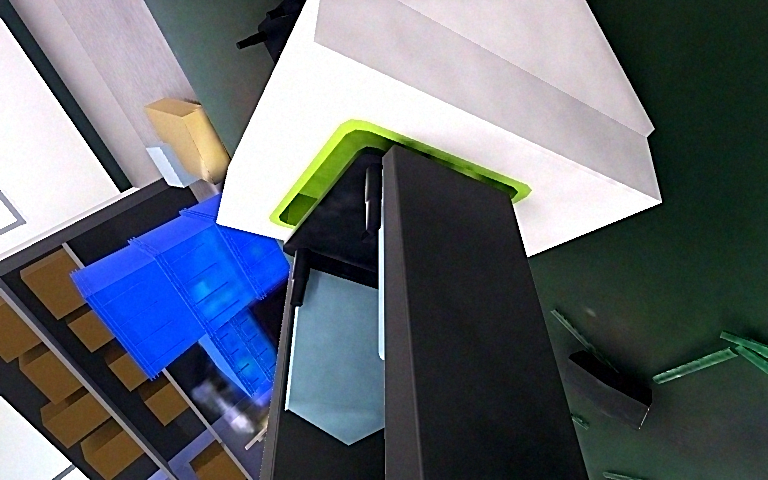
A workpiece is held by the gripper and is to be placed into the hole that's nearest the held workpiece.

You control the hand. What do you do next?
Tilt the workpiece's rear end 10° away from the camera, pivoting on its leading end. Turn it 2° counterclockwise, as seen from its rear end. Then push it straight in.
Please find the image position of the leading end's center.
(388, 227)
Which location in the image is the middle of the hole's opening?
(388, 207)
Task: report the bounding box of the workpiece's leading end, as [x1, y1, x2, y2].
[280, 139, 511, 284]
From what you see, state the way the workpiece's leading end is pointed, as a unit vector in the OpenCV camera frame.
[0.03, -0.83, 0.56]
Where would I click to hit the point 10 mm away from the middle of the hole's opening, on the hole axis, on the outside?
(387, 243)
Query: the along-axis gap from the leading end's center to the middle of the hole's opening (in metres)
0.006 m
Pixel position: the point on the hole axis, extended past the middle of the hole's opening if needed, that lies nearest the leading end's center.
(388, 227)
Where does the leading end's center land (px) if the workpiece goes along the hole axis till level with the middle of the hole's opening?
(389, 207)
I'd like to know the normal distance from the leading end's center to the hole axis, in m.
0.000 m
